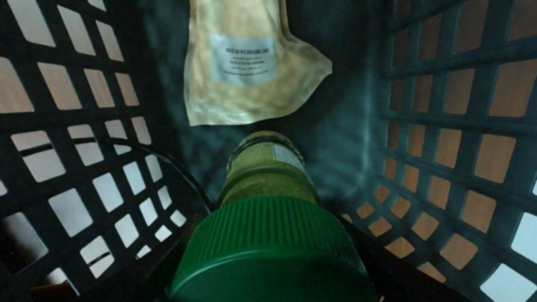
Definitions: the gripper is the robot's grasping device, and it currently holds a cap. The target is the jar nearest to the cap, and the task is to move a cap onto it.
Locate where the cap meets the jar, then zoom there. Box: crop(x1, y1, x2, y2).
crop(130, 42, 390, 302)
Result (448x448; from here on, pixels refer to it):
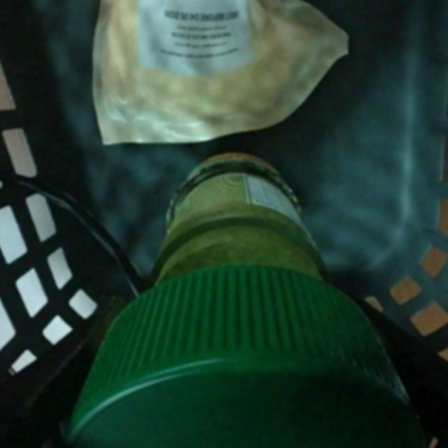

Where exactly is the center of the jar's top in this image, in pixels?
[240, 325]

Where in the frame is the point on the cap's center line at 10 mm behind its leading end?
[242, 420]

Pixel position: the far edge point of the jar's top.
[242, 396]

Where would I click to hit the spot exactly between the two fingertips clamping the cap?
[237, 314]

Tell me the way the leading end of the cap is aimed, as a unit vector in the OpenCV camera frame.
[-0.02, -0.39, 0.92]

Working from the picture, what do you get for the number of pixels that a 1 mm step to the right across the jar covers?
3.2

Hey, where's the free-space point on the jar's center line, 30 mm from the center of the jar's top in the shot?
[243, 429]

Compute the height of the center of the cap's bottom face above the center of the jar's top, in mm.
20.7

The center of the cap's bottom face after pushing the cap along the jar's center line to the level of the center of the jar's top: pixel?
[239, 314]

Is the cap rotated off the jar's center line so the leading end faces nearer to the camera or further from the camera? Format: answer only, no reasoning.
Nearer

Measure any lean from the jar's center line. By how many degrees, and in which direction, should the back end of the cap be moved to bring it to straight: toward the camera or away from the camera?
6°, toward the camera

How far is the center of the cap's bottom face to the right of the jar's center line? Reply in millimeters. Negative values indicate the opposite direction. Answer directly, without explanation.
-0.3

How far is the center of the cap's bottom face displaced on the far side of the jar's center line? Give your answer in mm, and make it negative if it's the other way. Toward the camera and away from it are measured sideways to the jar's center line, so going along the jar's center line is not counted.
-4.5

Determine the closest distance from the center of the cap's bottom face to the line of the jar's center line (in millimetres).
4.5
